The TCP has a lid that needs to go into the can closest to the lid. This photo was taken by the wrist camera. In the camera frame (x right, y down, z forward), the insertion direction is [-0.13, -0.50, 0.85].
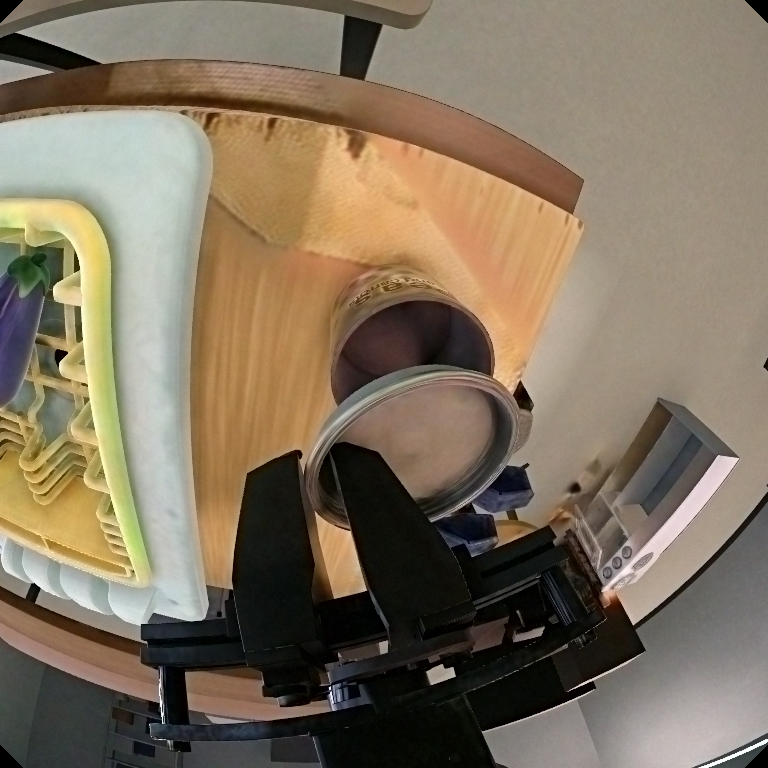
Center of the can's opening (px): (416, 377)
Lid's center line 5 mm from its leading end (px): (416, 459)
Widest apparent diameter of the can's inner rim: 159 px
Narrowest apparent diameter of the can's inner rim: 135 px
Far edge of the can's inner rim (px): (435, 435)
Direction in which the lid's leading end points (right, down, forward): [-0.28, -0.57, 0.77]
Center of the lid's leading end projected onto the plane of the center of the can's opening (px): (393, 388)
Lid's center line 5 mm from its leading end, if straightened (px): (413, 458)

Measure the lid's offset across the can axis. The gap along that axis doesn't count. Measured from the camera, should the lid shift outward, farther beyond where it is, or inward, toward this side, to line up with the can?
Inward

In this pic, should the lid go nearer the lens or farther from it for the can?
Nearer

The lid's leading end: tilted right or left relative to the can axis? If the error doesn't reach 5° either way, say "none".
Left

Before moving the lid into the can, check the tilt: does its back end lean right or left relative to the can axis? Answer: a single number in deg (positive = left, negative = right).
-7

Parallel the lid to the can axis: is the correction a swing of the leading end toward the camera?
No

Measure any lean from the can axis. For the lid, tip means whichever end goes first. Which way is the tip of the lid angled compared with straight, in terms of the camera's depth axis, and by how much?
Toward the camera, 8°

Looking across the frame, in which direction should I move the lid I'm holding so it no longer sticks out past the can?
To the right.
